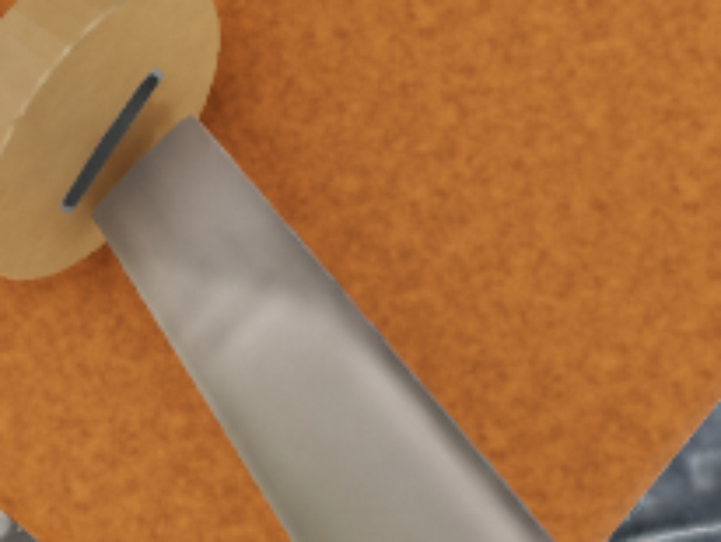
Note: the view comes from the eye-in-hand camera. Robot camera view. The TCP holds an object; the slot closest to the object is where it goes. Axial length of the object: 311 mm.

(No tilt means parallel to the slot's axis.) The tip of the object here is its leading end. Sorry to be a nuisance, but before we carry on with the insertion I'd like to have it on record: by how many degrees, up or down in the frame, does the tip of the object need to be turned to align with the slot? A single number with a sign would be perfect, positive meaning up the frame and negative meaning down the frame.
-12°
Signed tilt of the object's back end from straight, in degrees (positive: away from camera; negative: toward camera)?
-26°
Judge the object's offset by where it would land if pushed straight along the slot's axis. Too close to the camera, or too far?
Too far.
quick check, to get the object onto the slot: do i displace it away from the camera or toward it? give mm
toward the camera, 11.3 mm
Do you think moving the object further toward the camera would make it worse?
No
